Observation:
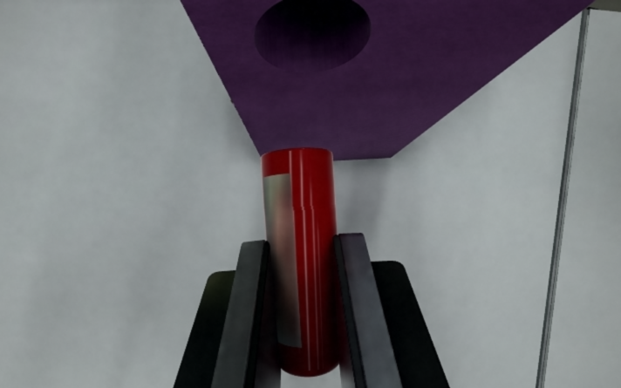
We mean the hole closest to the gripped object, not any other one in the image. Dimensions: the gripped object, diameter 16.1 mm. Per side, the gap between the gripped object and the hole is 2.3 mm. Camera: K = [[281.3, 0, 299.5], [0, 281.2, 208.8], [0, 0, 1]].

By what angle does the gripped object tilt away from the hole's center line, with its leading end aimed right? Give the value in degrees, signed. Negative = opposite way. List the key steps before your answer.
Leading end at [296, 155]
30 mm back along its center line: [304, 287]
If it were straight, that would be at [304, 290]
The difference has a component of 0.6 px right
At about 4.51 px/mm, that's 0.6 / 4.51 = 0.1 mm
Its tail end leans asin(0.1 / 30) = 0° that way
Answer: 0

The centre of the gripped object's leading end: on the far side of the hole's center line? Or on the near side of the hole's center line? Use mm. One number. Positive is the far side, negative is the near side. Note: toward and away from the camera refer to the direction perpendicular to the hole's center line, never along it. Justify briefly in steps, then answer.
Leading end at [296, 155], hole at [311, 40]
Gap along the axis ≈ 17.1 mm
Pushed straight in, it lands at [292, 82]
Its miss has a component of 39.2 px to the far side
Scale that way ≈ 2.85 px/mm
Offset = 39.2 / 2.85 = 13.8 mm
Answer: 13.8
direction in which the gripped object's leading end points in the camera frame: [-0.06, -1.00, -0.01]
